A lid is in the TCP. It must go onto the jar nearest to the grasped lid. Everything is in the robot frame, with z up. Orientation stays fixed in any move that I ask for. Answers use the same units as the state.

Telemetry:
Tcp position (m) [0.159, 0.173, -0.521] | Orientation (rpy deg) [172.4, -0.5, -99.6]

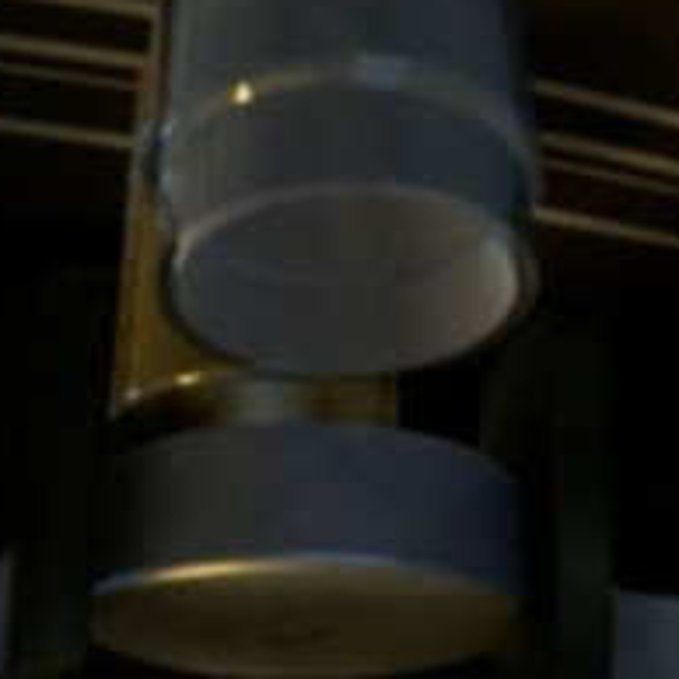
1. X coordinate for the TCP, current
0.159 m
